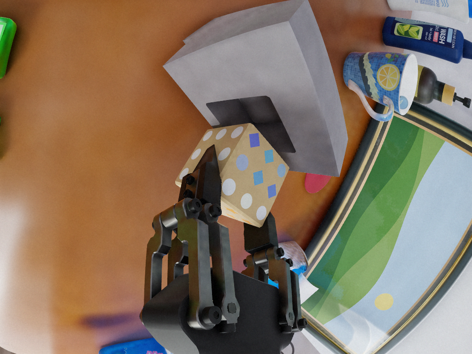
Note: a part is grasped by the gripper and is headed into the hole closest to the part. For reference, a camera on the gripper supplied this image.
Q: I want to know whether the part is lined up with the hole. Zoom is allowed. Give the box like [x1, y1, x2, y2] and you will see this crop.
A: [190, 40, 360, 210]
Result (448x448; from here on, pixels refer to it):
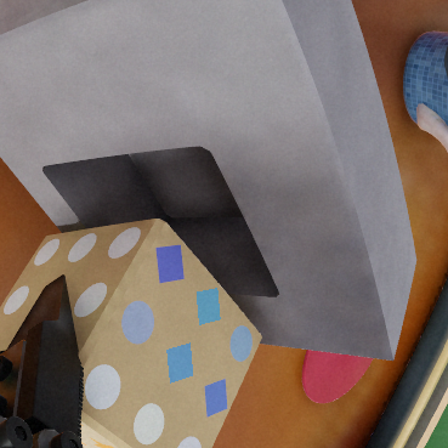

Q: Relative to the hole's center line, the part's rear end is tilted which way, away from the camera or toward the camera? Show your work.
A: Leading end at (153, 281)
30 mm back along its center line: (107, 365)
If it were straight, that would be at (110, 364)
The difference has a component of 2.4 px away from the camera
At about 1.22 px/mm, that's 2.4 / 1.22 = 2.0 mm
Its rear end leans asin(2.0 / 30) = 4° that way, so its leading end points toward the camera
So: away

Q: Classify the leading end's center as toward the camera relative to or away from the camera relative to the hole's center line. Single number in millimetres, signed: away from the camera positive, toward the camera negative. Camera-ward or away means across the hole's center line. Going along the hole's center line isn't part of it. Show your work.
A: Leading end at (153, 281), hole at (161, 230)
Gap along the axis ≈ 3.2 mm
Pushed straight in, it lands at (158, 273)
Its miss has a component of 39.3 px away from the camera
Scale that way ≈ 1.84 px/mm
Offset = 39.3 / 1.84 = 21.4 mm
So: 21.4

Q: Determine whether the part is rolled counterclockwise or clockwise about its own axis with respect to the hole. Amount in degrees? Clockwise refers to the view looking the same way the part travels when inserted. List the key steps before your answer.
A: Across its leading end, its midline runs from (97, 223) to (200, 330)
Matched to the hole, that would run from (109, 222) to (190, 329)
So it's rolled about 10° counterclockwise
So: counterclockwise, 10°

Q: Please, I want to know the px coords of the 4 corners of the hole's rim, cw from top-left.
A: (38, 166), (207, 145), (281, 298), (130, 287)

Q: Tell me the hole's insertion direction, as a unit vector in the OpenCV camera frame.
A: [0.43, -0.83, 0.36]

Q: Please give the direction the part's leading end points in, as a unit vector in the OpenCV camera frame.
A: [0.45, -0.84, 0.30]

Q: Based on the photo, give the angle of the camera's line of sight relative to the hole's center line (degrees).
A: 56°

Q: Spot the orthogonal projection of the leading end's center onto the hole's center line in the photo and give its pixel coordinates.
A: (156, 238)
